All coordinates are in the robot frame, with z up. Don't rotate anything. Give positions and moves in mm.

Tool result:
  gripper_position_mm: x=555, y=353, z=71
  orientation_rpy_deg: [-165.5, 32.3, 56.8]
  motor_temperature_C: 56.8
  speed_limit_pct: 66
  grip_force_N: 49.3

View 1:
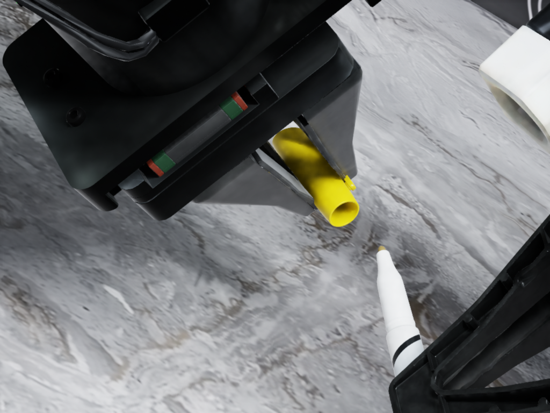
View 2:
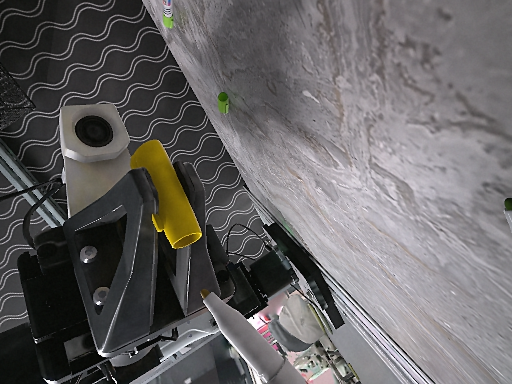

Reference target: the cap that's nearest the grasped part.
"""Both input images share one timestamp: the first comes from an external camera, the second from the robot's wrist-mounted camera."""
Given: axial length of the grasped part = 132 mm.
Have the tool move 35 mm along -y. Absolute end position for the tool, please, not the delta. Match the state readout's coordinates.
x=555, y=318, z=71
